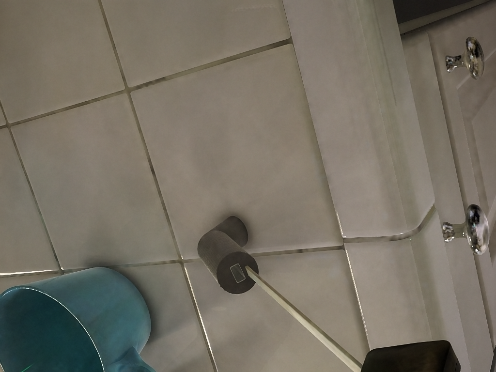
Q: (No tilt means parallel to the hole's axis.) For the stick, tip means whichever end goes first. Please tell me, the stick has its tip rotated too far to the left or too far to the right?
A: Too far to the left.

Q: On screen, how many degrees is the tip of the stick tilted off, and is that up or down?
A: 2°, up

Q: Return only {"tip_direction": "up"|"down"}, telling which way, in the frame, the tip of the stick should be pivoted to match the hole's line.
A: {"tip_direction": "down"}

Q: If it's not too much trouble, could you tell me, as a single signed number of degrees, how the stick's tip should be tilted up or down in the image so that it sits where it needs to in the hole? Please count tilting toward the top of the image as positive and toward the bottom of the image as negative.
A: -2°

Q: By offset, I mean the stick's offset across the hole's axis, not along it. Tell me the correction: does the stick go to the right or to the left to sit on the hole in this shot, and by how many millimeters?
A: To the left, 3.2 millimeters

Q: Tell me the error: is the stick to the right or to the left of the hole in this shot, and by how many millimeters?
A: To the right, 3.2 millimeters

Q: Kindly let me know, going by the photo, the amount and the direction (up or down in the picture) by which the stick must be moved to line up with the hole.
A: Down, 2.7 mm
